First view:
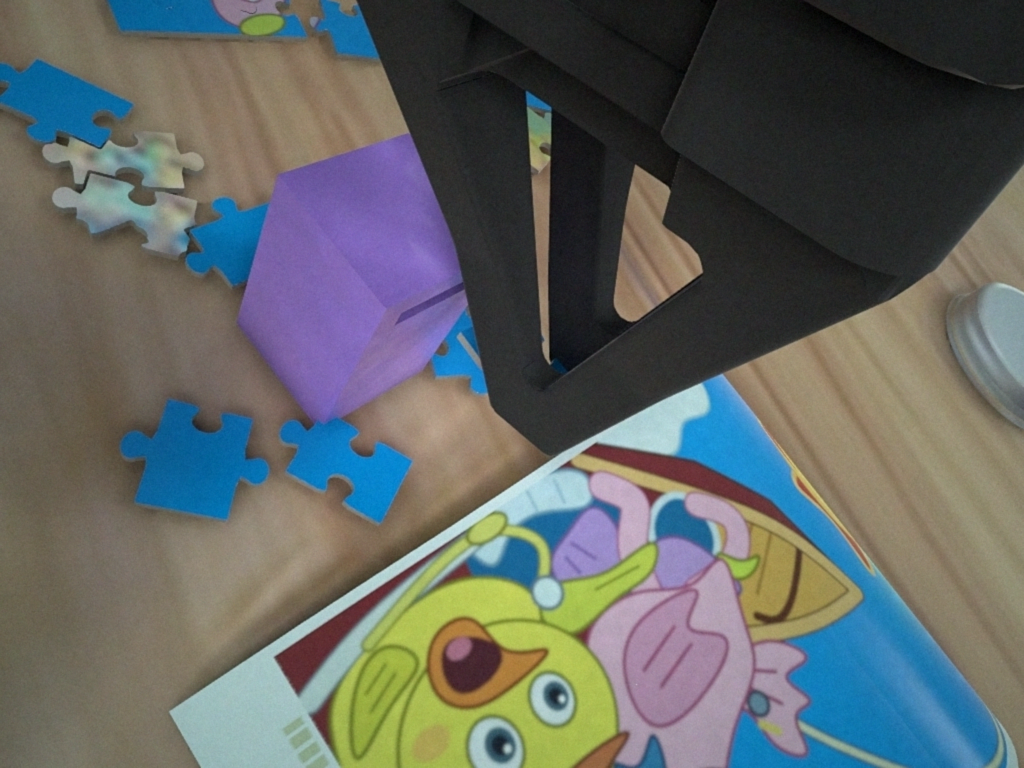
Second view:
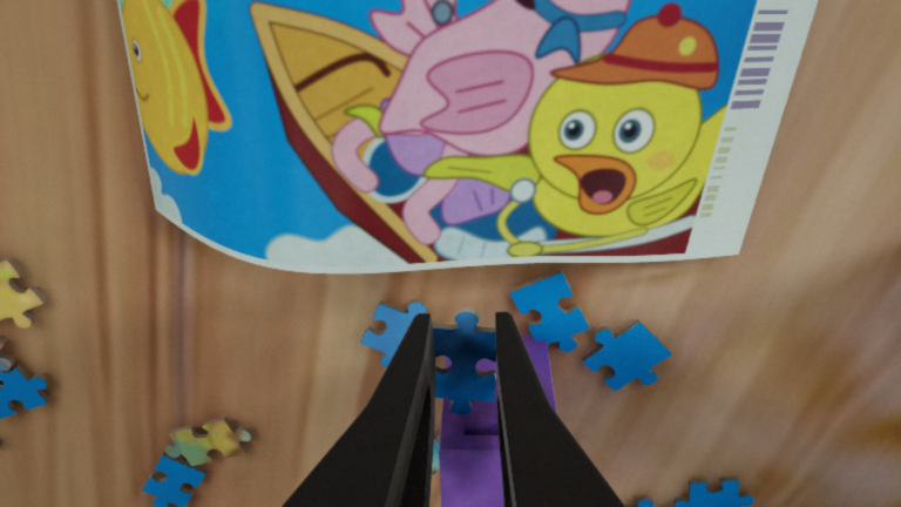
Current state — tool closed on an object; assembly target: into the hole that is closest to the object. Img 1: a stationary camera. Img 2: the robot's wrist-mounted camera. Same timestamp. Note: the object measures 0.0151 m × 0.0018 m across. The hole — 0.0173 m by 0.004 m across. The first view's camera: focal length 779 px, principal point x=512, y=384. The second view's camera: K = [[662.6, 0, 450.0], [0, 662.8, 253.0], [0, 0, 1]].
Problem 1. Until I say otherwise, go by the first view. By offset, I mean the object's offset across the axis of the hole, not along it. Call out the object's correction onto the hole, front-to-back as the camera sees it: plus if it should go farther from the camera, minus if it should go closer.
-8.5 mm
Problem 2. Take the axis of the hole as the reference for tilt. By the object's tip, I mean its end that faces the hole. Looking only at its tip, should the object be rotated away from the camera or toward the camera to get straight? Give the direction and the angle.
Toward the camera, 3°
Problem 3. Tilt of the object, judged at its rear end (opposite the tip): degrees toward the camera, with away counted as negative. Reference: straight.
3°
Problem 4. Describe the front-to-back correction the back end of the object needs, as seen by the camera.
Leaning away from the camera
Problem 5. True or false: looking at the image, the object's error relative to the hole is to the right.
True
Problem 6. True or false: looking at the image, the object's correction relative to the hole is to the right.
False
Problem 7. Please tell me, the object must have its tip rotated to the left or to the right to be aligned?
To the left.
